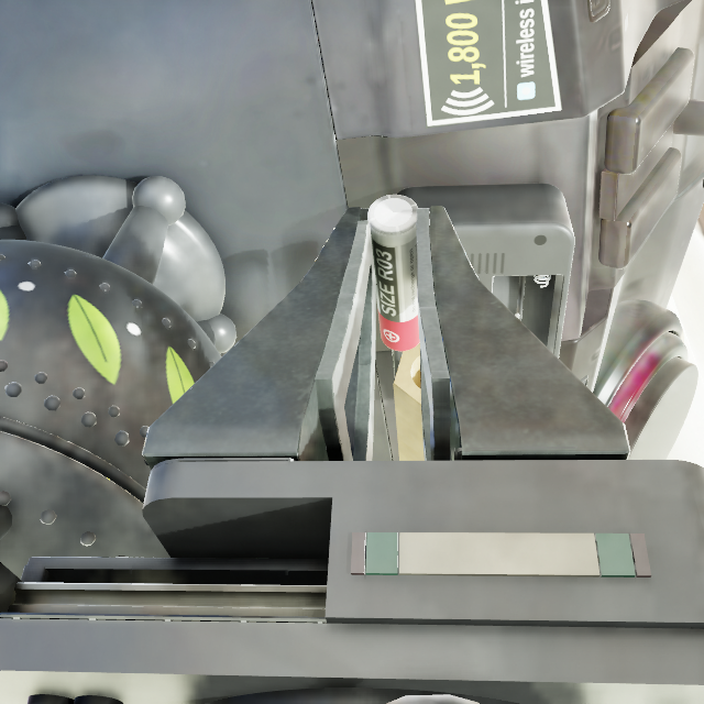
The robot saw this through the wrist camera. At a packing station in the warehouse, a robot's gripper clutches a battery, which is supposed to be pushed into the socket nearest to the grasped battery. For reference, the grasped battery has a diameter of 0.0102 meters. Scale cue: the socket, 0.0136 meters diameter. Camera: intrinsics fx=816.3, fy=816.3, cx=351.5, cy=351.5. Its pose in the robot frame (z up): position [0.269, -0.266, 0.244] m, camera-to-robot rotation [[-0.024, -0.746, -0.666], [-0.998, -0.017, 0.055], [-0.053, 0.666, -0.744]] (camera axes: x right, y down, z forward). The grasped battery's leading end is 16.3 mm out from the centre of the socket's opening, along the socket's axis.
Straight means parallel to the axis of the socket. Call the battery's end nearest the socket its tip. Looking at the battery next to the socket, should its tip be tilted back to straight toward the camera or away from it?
Its tip should be tilted back toward the camera.
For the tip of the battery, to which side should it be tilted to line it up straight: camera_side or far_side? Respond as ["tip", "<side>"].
["tip", "camera_side"]
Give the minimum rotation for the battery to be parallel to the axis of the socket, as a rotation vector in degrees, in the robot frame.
[0, 2, 0]
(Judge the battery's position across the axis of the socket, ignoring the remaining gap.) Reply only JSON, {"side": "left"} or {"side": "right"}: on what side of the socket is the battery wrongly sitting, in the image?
{"side": "left"}
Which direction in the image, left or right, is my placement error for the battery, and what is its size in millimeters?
Left, 8.5 mm
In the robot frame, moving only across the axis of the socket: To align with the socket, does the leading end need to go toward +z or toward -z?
-z
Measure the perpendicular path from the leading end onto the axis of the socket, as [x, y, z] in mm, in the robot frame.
[0.6, -8.5, -0.7]
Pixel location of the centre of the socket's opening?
(437, 371)
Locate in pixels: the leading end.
(402, 337)
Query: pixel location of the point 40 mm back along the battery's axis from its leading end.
(394, 227)
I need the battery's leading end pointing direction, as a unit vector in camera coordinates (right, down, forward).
[0.09, 0.54, 0.84]
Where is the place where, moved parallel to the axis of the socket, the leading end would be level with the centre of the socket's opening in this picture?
(404, 374)
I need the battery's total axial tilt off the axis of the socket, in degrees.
2°
